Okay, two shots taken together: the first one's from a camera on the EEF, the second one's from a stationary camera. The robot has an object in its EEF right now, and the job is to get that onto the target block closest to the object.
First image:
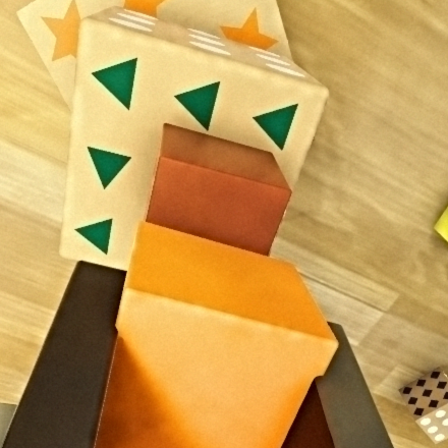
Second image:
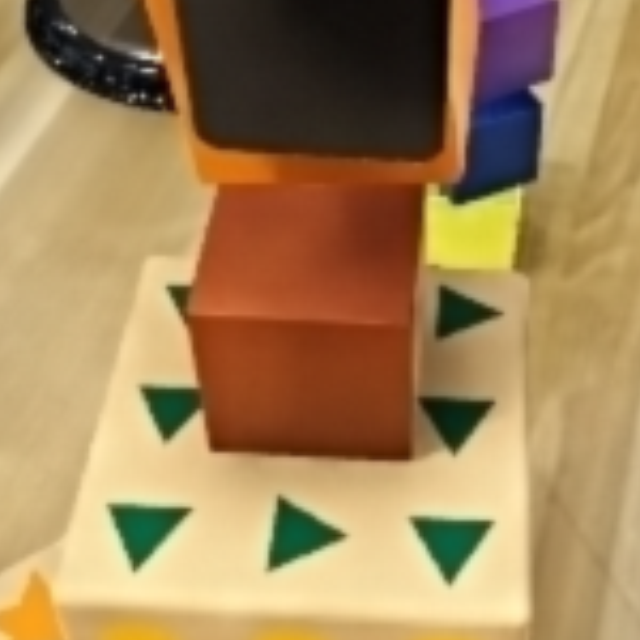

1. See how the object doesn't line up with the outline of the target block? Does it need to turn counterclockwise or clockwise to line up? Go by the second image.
counterclockwise

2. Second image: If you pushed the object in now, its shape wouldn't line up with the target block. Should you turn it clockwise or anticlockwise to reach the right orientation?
Turn it anticlockwise.

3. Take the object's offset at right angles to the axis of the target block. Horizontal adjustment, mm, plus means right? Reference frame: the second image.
-4.6 mm

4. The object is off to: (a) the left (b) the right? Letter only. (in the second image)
b

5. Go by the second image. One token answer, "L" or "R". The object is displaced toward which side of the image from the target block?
R

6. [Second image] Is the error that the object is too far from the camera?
No

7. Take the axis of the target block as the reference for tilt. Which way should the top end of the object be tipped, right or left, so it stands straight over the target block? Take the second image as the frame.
It should be tipped right.
